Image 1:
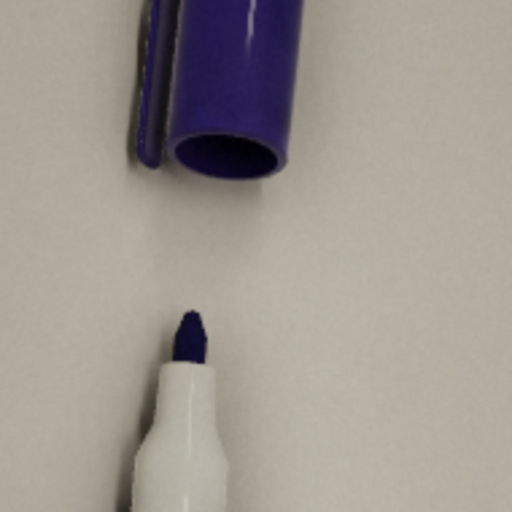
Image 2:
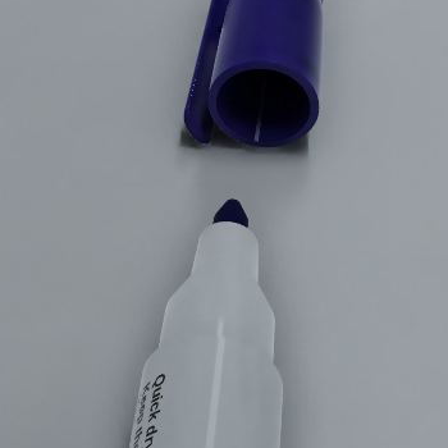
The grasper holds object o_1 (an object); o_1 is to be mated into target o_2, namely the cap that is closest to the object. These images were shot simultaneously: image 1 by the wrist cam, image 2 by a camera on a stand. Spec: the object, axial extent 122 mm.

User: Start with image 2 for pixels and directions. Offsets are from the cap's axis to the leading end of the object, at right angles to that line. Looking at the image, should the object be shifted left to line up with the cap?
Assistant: No
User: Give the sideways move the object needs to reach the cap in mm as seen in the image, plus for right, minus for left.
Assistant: +2.2 mm
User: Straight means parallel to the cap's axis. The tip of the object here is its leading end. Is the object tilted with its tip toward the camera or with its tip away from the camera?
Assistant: It's tilted 2° with its tip away from the camera.
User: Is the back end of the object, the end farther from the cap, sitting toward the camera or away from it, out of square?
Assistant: Toward the camera
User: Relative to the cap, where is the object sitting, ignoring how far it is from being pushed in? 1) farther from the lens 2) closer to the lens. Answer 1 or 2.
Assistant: 1
